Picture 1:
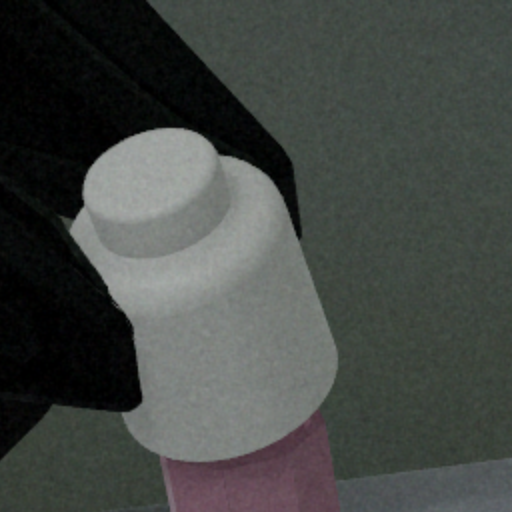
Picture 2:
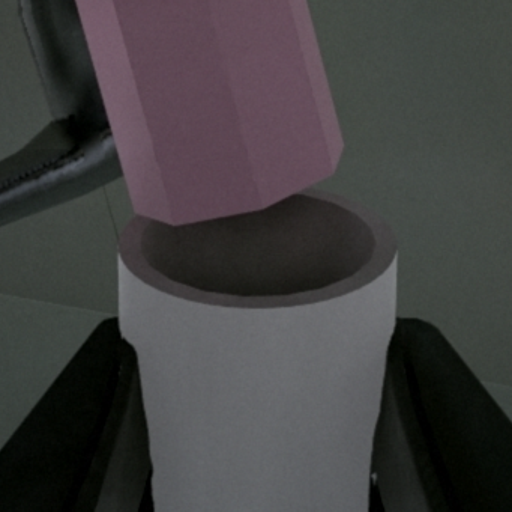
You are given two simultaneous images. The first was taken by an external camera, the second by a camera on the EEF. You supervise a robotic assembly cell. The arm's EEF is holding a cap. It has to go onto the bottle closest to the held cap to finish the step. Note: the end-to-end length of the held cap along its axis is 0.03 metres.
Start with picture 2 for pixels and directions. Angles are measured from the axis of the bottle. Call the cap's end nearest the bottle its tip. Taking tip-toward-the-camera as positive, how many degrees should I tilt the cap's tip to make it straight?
-6.7 degrees
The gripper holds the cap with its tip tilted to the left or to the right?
The tip is tilted to the right.
